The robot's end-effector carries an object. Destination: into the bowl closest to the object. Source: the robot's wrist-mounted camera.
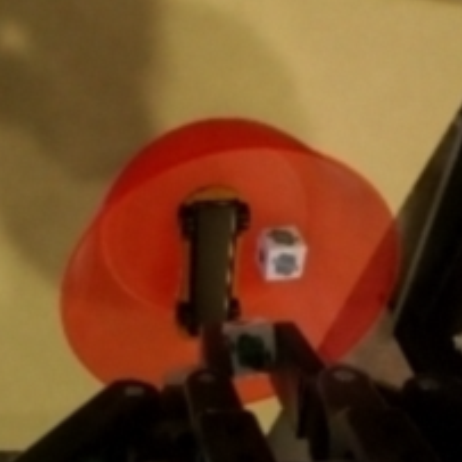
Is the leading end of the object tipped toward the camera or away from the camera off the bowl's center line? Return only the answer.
away

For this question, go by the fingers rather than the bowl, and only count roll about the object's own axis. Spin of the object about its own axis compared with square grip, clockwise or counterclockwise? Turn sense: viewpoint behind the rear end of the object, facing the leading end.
counterclockwise
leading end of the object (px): (240, 343)
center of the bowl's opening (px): (228, 309)
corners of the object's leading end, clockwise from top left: (213, 324), (261, 315), (267, 361), (220, 370)
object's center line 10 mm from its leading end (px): (246, 348)
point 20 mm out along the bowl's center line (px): (240, 349)
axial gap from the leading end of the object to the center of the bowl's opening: 17.3 mm
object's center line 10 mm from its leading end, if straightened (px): (247, 365)
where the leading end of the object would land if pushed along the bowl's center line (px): (230, 309)
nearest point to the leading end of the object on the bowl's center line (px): (238, 343)
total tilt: 37 degrees
